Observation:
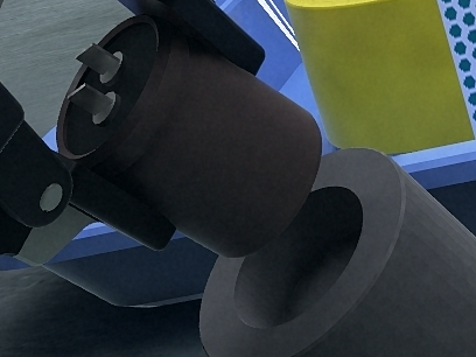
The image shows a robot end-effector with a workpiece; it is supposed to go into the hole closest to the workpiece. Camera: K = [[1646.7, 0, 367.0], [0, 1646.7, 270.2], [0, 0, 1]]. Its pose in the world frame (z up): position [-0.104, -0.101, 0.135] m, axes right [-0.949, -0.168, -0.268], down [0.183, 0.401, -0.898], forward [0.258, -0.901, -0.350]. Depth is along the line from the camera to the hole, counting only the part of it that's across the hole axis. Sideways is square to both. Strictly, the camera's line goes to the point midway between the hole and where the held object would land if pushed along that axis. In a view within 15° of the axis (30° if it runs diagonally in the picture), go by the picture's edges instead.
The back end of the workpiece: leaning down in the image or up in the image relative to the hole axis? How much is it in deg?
8.2° down
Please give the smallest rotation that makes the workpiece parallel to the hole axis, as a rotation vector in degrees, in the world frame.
[5, -6, 1]
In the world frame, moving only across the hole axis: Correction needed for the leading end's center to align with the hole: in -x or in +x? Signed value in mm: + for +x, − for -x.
6.7
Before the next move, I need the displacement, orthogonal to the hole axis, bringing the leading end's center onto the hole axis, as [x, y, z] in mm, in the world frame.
[6.7, 0.6, -3.0]
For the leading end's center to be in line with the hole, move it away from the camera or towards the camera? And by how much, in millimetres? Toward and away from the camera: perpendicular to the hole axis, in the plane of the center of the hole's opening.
2.8 mm away
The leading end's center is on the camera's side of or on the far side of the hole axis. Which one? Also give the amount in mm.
2.8 mm to the camera's side
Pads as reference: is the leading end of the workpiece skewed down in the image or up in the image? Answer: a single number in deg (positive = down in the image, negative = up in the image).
0.2
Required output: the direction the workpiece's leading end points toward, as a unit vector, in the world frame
[-0.45, -0.45, -0.77]
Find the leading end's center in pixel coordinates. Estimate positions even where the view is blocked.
[266, 184]
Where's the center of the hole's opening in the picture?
[297, 256]
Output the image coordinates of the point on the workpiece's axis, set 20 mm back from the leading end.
[187, 136]
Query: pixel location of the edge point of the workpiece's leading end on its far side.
[234, 159]
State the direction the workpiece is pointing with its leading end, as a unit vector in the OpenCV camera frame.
[0.71, 0.43, 0.56]
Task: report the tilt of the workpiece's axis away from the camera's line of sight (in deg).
60.3
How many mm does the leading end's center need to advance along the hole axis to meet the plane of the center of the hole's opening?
17.6 mm
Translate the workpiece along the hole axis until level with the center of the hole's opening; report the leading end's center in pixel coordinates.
[324, 235]
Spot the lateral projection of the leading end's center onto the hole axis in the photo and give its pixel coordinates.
[238, 206]
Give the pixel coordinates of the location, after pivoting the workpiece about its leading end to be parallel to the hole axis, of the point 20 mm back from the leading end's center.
[195, 123]
